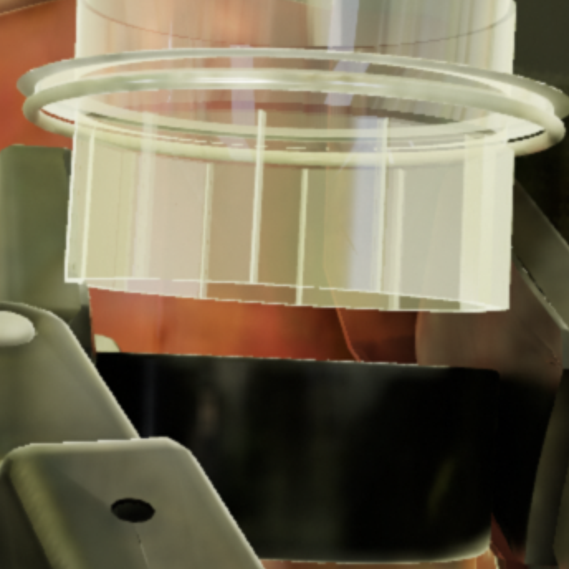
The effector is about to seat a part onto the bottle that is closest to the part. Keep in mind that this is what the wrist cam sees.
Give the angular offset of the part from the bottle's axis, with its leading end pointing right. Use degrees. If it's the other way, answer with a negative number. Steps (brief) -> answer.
Leading end at (268, 359)
10 mm back along its center line: (265, 470)
If it were straight, that would be at (262, 470)
The difference has a component of 2.5 px right
At about 11.18 px/mm, that's 2.5 / 11.18 = 0.2 mm
Its tail end leans asin(0.2 / 10) = 1° that way, so its leading end points left
Answer: -1

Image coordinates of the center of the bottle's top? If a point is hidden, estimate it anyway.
(277, 295)

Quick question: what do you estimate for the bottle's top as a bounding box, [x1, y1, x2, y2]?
[63, 277, 502, 312]

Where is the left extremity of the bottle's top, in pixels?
(60, 281)

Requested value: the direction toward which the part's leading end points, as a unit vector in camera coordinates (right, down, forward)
[0.05, -0.99, 0.13]

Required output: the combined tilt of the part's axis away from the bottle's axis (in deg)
1°
